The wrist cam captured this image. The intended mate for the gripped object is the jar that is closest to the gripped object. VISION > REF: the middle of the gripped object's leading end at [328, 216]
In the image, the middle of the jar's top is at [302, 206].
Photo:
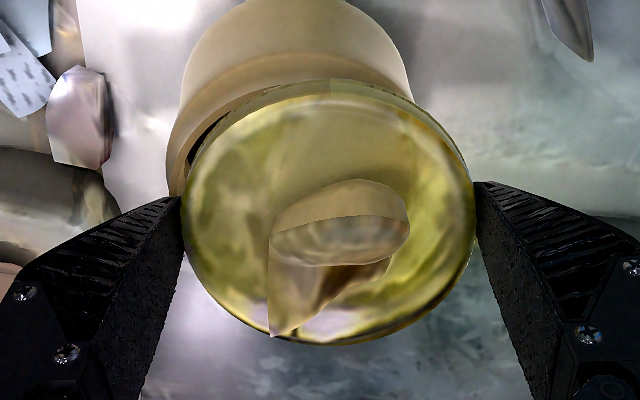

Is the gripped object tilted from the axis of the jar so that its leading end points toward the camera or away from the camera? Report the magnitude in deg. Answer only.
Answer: away, 4°
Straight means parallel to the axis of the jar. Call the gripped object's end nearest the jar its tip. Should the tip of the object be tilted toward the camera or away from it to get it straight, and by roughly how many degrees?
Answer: Toward the camera, 4°
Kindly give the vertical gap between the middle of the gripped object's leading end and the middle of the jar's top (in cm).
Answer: 0.45 cm
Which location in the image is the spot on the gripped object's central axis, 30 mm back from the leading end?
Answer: [328, 276]
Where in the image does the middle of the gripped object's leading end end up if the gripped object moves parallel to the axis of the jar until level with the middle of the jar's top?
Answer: [327, 207]
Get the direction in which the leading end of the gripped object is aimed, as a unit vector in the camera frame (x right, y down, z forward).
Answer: [0.01, -0.49, 0.87]
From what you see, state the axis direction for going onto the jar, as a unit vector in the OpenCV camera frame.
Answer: [-0.05, -0.55, 0.83]
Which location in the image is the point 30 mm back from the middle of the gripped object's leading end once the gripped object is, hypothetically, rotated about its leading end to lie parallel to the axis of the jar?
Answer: [335, 283]
